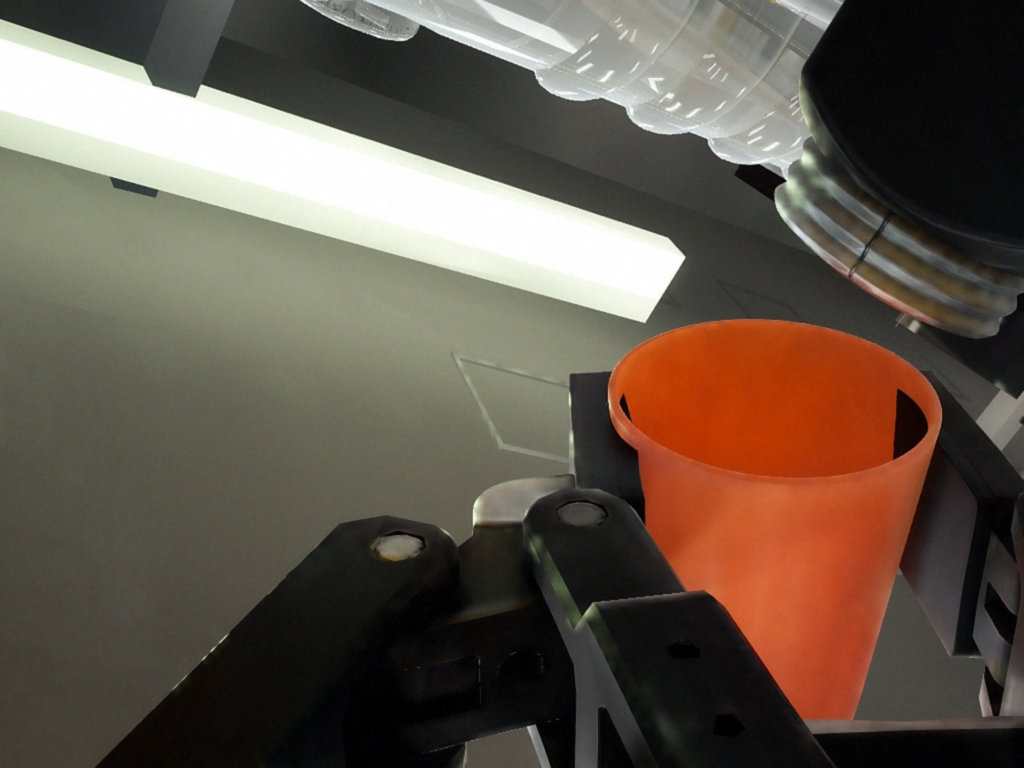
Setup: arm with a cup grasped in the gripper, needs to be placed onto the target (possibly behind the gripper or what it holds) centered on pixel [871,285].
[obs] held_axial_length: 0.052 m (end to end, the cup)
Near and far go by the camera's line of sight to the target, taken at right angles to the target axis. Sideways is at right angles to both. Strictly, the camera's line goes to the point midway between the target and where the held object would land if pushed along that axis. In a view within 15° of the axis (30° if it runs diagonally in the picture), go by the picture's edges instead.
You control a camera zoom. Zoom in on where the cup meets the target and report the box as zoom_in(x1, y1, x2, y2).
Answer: zoom_in(380, 100, 990, 710)
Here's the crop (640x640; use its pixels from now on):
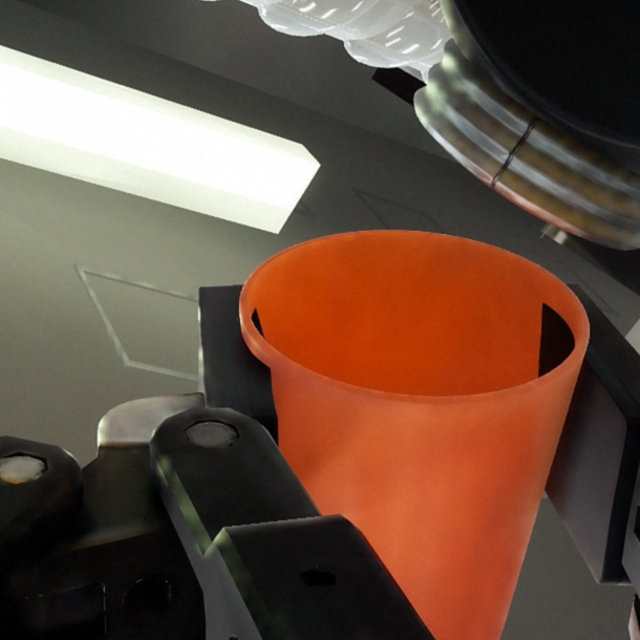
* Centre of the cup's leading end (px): (411, 301)
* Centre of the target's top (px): (516, 194)
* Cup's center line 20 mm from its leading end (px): (399, 441)
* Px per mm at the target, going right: 8.9
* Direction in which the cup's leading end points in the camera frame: [-0.03, -0.88, -0.48]
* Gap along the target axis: 16.4 mm
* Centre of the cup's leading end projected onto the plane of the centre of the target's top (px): (490, 186)
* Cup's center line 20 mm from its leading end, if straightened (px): (323, 428)
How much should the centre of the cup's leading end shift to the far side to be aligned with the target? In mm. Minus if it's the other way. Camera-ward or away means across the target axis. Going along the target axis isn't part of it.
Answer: +3.8
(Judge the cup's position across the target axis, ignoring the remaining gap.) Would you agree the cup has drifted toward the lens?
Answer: Yes
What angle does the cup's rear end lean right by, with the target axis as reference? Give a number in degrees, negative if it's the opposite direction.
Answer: +25
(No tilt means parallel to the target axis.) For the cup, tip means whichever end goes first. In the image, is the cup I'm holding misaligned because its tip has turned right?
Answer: No
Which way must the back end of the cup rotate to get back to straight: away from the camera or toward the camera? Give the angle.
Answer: Toward the camera, 14°
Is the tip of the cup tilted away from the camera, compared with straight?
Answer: No
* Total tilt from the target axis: 29°
